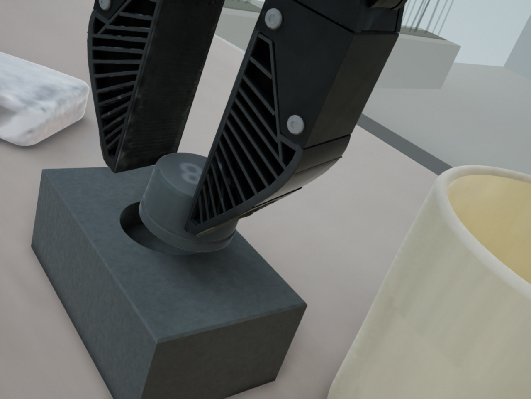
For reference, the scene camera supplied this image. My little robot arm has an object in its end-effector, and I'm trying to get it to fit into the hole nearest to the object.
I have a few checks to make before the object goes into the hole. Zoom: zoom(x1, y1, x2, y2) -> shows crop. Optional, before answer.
zoom(60, 120, 290, 350)
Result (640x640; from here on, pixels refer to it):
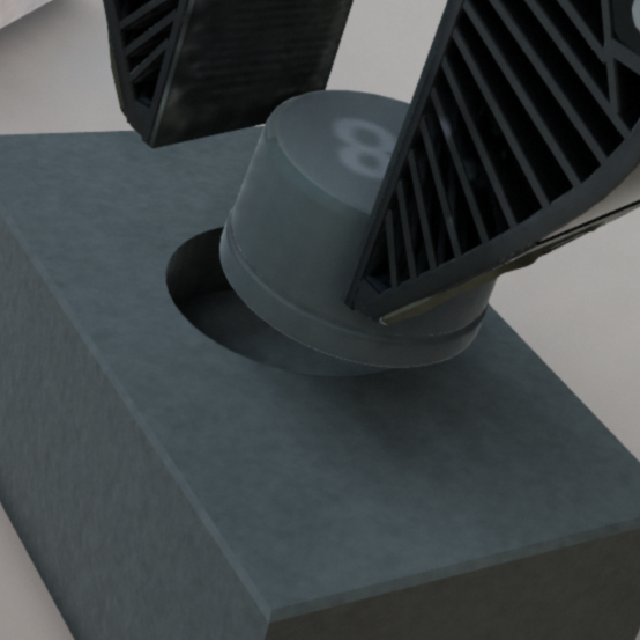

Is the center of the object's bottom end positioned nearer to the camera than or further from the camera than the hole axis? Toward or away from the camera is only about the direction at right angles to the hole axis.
nearer

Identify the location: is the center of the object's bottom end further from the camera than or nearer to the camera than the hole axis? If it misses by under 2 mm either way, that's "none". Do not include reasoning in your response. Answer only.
nearer

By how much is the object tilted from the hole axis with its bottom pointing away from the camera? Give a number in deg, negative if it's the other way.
1
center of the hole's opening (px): x=301, y=295
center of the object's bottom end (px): x=351, y=283
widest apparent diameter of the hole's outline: 270 px
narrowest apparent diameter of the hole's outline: 141 px
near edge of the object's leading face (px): x=332, y=359
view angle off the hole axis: 58°
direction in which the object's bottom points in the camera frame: [-0.37, 0.81, 0.46]
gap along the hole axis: 9.9 mm
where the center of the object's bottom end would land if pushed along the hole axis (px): x=331, y=353
